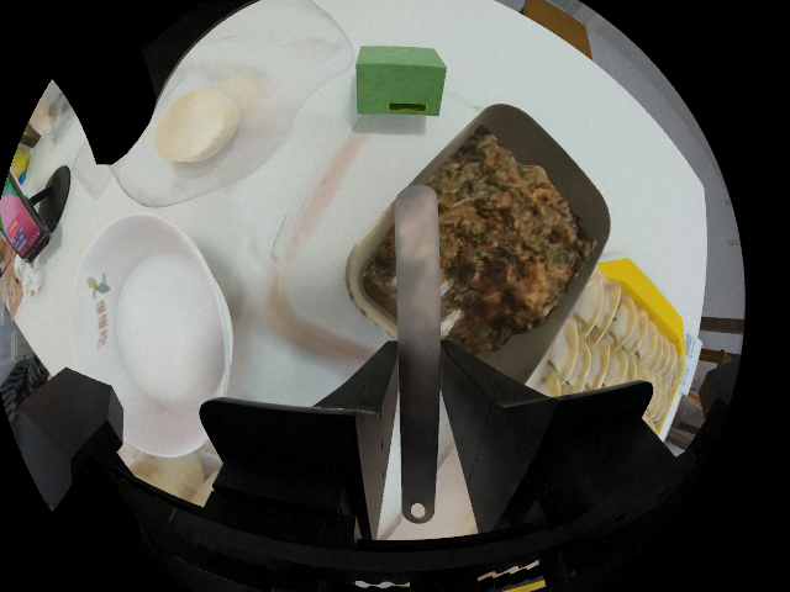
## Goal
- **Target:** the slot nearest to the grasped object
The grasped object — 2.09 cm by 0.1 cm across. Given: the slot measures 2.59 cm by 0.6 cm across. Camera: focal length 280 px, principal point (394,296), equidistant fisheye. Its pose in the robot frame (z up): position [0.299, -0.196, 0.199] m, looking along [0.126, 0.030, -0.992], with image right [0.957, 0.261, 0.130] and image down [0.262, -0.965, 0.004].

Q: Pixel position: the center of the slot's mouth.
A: (407,107)
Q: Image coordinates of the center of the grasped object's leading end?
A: (414,185)
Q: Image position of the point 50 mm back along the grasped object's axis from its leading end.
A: (417,276)
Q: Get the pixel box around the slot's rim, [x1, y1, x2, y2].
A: [389, 102, 426, 111]
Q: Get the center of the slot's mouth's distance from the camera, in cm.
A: 21.3 cm
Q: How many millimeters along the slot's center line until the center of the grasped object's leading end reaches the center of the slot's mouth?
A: 85.1 mm
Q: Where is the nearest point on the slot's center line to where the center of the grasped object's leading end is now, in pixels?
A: (419,180)
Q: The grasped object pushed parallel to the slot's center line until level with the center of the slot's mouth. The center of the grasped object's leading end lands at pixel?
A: (404,110)
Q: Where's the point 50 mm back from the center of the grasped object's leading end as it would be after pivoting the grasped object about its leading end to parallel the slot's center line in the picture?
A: (425,270)
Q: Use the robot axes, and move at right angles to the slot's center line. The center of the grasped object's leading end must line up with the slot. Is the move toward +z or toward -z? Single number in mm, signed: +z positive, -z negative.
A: +3.2
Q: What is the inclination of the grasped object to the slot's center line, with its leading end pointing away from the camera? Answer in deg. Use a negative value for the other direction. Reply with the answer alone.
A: -6
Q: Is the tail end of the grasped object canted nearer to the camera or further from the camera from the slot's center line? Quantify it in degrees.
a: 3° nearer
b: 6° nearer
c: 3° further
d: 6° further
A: d
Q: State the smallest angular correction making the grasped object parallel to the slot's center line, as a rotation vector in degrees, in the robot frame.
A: [-6, -1, 2]
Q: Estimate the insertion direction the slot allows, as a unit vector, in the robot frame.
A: [-0.22, 0.87, -0.44]
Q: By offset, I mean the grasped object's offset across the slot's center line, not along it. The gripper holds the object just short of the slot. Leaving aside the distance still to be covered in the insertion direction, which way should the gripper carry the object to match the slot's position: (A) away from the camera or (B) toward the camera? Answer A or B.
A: B
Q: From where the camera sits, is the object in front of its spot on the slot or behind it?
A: behind
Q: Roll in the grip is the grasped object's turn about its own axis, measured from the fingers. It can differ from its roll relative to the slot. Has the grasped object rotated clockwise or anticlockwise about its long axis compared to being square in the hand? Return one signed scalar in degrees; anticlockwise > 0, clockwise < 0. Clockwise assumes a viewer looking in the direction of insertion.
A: +16
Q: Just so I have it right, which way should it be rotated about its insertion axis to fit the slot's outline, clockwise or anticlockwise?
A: Clockwise
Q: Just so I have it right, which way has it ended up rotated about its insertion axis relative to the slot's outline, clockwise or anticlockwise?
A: Anticlockwise
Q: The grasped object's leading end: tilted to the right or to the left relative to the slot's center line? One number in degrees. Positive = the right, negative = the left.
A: +4
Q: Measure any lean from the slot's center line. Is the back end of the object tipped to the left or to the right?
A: left
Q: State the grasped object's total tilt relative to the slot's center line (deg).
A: 7°
